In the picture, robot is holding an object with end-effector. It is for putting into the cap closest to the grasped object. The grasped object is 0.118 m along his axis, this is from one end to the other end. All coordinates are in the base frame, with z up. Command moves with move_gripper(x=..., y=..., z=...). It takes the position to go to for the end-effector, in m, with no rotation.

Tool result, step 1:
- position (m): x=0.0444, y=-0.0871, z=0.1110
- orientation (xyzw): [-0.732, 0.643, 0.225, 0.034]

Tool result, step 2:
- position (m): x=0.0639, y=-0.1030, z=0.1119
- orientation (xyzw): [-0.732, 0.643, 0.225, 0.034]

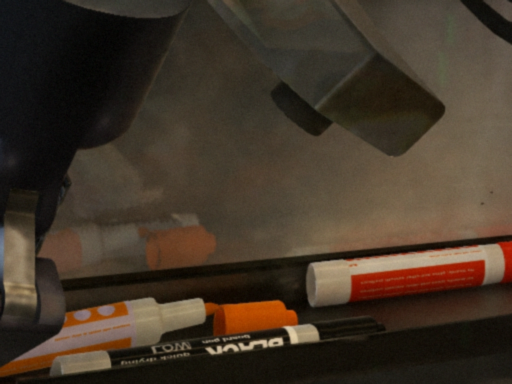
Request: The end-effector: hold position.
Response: move_gripper(x=0.0639, y=-0.1030, z=0.1119)
